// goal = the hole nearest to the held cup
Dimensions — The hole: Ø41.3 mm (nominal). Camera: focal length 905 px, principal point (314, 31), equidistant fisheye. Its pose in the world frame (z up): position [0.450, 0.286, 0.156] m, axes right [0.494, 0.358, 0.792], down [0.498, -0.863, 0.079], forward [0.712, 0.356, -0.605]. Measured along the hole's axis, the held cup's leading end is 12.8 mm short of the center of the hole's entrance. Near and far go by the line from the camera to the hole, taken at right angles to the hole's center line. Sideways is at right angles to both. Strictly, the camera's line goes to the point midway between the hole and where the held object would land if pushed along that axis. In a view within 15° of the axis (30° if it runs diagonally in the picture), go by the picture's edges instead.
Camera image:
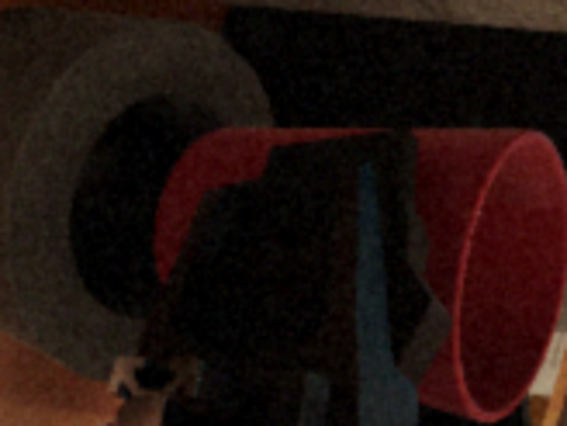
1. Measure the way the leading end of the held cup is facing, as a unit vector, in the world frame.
[0.00, -0.07, -1.00]
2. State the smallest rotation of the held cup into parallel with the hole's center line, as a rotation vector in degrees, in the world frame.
[4, 0, 0]
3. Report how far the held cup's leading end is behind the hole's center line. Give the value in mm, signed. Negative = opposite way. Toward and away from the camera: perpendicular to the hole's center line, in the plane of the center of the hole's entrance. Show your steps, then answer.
Leading end at (220, 225), hole at (161, 207)
Gap along the axis ≈ 12.8 mm
Pushed straight in, it lands at (169, 209)
Its miss has a component of 7.4 px away from the viewer
Scale that way ≈ 3.9 px/mm
Offset = 7.4 / 3.9 = 1.9 mm
So: 1.9
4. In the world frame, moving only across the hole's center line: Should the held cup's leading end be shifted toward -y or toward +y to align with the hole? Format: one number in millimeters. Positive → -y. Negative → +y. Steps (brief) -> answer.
Move toward the bottom of the picture ≈ 0.1 mm, along [0.17, -0.99, 0.00]
Move away from the viewer ≈ -1.9 mm, along [0.99, 0.17, 0.00]
y: 0.1 × -0.99 + -1.9 × 0.17 = -0.4 mm
So: 0.4
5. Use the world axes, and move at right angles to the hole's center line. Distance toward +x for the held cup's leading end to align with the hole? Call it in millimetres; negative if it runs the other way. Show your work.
Move toward the bottom of the picture ≈ 0.1 mm, along [0.17, -0.99, 0.00]
Move away from the viewer ≈ -1.9 mm, along [0.99, 0.17, 0.00]
x: 0.1 × 0.17 + -1.9 × 0.99 = -1.9 mm
So: -1.9
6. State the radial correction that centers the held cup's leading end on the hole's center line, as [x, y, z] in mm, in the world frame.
[-1.9, -0.4, 0.0]
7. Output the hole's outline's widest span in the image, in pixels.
229
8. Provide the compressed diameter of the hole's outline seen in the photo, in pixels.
163
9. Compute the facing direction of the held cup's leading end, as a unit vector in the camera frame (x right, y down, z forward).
[-0.82, -0.02, 0.58]
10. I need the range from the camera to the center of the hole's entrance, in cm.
16.3 cm
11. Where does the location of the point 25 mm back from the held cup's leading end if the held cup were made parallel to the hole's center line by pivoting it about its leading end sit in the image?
(339, 259)
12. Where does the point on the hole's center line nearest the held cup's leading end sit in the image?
(213, 223)
